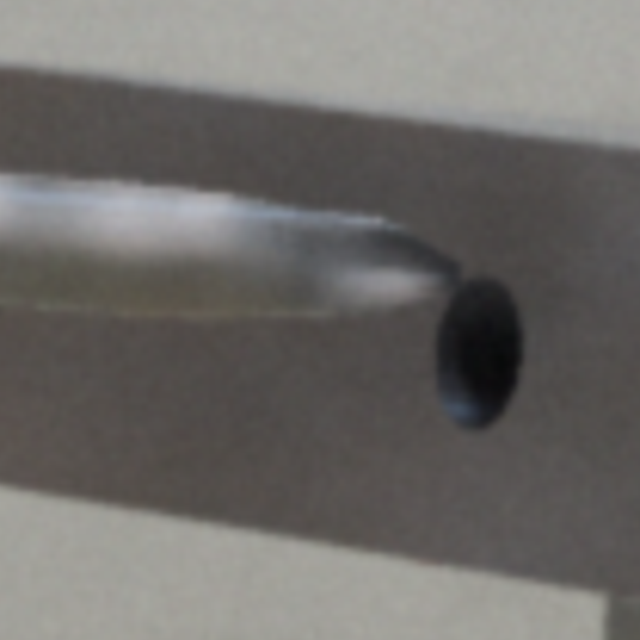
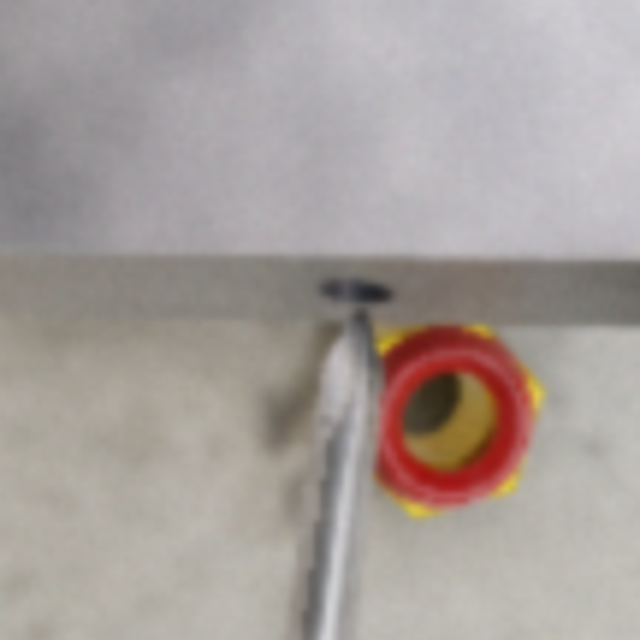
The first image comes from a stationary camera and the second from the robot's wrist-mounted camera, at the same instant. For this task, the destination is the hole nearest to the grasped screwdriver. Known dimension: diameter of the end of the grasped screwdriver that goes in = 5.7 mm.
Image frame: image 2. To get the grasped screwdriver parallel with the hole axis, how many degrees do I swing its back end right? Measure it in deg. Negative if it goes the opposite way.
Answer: +1
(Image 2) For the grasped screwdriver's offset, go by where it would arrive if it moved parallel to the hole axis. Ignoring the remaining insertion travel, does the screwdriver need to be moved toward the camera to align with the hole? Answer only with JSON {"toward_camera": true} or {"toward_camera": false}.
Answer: {"toward_camera": false}
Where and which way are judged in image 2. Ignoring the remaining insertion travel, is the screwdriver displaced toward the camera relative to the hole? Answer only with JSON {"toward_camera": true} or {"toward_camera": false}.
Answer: {"toward_camera": true}
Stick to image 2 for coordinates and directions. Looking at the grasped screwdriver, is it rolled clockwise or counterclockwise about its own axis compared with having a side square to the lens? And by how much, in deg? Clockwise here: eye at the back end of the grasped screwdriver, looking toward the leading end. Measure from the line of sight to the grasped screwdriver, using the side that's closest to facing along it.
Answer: Unclear from this view: somewhere between 16° counterclockwise and 58° counterclockwise. I'd look again from closer, or from another side.
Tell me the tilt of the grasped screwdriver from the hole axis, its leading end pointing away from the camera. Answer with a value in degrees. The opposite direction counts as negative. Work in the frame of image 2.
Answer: -1
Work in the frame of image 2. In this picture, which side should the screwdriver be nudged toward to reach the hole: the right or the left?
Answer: It should be nudged toward the left.
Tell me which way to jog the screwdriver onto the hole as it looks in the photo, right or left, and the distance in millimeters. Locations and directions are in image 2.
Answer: Left, 0.8 millimeters
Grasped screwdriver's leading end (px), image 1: (458, 276)
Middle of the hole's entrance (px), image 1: (478, 353)
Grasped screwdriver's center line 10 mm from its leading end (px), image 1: (269, 260)
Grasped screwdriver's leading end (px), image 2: (362, 310)
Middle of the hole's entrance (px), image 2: (355, 292)
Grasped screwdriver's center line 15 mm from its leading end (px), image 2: (339, 482)
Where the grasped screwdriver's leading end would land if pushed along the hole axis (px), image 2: (365, 280)
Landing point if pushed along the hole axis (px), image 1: (508, 281)
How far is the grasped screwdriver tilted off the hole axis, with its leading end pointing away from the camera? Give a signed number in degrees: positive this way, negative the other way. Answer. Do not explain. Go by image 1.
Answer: -2
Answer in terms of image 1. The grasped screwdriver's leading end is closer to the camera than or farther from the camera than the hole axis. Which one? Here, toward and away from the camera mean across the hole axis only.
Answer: Closer
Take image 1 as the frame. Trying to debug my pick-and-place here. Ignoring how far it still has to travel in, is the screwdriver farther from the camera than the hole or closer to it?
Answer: Closer
